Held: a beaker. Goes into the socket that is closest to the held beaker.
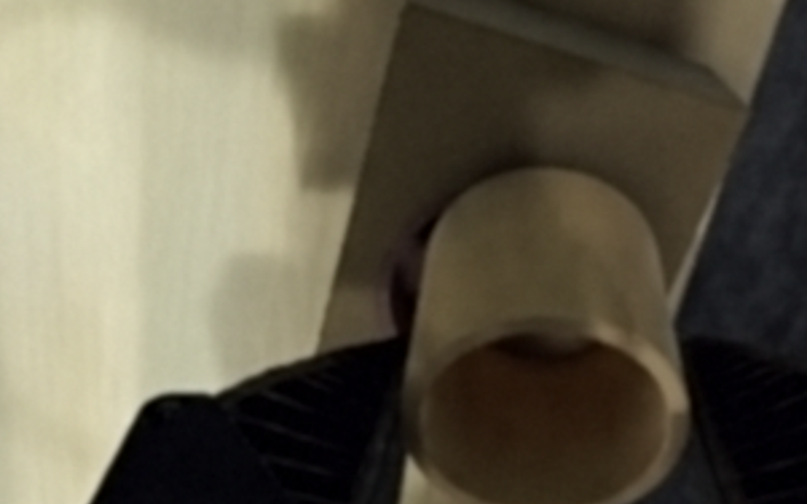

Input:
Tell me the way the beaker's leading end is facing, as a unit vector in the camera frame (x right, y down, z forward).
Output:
[0.00, -0.59, 0.81]

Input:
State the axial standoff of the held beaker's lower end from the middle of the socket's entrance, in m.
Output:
0.0049

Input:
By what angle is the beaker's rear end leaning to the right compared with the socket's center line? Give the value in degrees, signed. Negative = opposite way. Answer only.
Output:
-5.6

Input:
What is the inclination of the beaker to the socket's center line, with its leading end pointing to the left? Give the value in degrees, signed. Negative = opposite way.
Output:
-5.6

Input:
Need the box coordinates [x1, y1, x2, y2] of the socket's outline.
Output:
[388, 197, 613, 392]

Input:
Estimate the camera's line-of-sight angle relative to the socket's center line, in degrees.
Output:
30.0

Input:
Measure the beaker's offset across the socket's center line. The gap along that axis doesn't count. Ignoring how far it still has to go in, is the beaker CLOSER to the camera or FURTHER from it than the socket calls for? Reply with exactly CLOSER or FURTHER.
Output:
CLOSER

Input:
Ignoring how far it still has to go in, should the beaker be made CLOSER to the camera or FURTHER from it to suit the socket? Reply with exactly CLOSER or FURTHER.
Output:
FURTHER

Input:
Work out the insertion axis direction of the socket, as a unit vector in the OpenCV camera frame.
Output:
[-0.08, -0.48, 0.87]

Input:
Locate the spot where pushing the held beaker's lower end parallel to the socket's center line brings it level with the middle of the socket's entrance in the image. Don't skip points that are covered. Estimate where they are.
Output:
(540, 259)

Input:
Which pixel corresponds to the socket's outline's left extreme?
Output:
(391, 317)

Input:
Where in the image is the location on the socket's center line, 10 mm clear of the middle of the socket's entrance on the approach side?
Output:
(504, 320)

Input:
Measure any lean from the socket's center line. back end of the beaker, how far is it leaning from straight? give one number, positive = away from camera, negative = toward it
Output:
+6.2°

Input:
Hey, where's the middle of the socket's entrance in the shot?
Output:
(502, 300)

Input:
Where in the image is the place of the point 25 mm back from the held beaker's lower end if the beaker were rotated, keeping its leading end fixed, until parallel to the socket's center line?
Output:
(552, 319)

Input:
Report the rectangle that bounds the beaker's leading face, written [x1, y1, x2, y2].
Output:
[427, 167, 657, 356]

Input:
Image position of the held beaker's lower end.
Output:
(542, 268)
